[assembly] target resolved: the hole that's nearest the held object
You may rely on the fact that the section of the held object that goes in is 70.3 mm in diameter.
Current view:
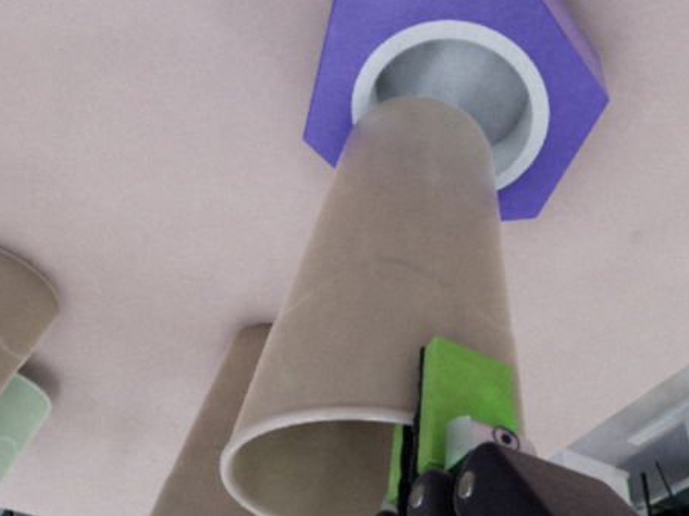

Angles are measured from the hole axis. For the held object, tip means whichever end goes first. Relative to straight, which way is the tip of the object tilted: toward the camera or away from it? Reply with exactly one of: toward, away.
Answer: toward

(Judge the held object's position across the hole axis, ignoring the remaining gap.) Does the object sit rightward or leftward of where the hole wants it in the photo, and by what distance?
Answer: Leftward, 11.3 mm

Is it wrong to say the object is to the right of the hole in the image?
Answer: Yes

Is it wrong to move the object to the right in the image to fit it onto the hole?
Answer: No

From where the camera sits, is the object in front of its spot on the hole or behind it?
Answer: behind

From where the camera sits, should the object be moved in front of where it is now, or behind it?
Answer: in front
